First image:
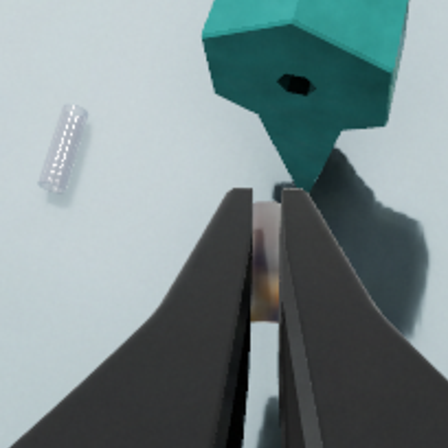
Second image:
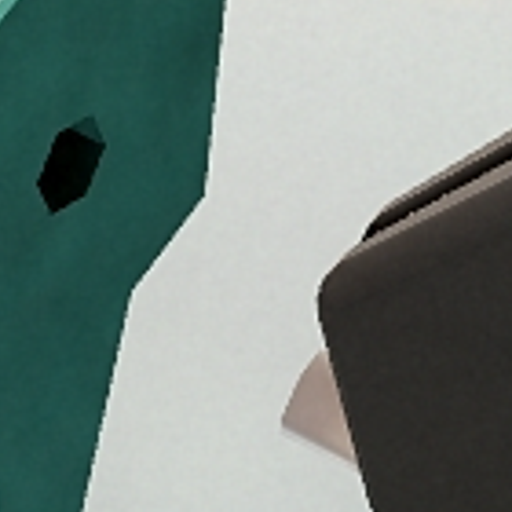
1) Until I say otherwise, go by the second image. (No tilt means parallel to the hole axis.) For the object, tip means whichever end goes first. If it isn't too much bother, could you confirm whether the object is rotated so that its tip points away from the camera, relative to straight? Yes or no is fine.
No

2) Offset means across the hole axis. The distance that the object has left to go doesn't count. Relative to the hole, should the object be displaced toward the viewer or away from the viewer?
Toward the viewer

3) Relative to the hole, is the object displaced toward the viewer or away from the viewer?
Away from the viewer

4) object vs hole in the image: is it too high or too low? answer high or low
low

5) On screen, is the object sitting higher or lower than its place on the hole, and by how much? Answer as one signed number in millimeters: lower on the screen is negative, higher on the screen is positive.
-5.6 mm

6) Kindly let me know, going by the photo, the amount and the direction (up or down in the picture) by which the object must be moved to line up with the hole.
Up, 5.6 mm
